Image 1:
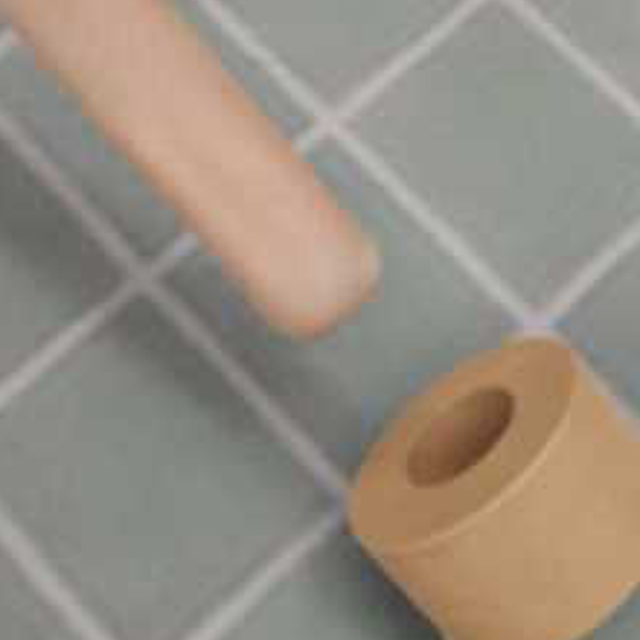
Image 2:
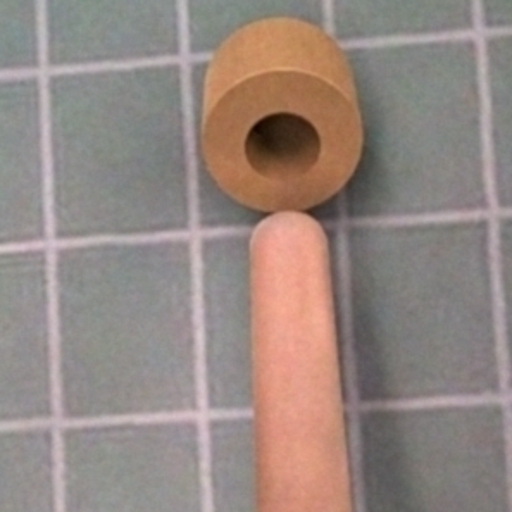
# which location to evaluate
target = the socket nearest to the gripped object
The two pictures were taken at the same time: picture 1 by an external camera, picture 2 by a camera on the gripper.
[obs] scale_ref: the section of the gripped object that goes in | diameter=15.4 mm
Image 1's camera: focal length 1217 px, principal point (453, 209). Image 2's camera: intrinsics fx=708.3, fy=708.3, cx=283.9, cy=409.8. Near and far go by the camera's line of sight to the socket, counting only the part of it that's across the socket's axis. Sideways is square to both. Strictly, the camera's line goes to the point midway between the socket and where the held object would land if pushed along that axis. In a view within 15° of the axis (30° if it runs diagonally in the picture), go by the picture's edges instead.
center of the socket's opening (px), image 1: (459, 435)
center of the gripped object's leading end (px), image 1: (344, 309)
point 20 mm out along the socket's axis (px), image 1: (358, 316)
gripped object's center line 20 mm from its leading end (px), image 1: (234, 182)
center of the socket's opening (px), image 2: (282, 147)
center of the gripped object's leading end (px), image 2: (287, 230)
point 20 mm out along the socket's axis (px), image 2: (286, 207)
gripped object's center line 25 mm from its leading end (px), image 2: (293, 330)
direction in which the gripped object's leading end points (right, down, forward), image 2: [-0.04, -0.86, 0.50]
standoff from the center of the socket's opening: 19.8 mm
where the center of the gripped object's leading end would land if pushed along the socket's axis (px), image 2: (283, 171)
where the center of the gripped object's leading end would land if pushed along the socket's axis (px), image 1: (441, 423)

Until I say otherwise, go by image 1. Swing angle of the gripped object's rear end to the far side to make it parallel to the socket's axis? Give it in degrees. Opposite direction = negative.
-6.2

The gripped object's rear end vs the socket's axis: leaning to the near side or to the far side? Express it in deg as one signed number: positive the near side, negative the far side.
-6.2

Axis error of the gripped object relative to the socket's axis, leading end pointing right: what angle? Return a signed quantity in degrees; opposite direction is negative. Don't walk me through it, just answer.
0.7

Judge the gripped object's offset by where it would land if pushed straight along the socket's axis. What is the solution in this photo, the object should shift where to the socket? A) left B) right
B

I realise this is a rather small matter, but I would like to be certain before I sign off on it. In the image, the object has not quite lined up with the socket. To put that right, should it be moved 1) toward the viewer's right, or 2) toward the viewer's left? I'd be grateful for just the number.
1

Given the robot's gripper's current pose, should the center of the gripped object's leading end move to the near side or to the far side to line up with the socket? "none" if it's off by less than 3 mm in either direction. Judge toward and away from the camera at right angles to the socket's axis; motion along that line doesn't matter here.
near side

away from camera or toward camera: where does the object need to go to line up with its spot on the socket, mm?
toward camera, 5.7 mm

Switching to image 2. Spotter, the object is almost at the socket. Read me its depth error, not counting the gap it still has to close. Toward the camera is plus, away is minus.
-5.8 mm

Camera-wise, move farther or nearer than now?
Nearer
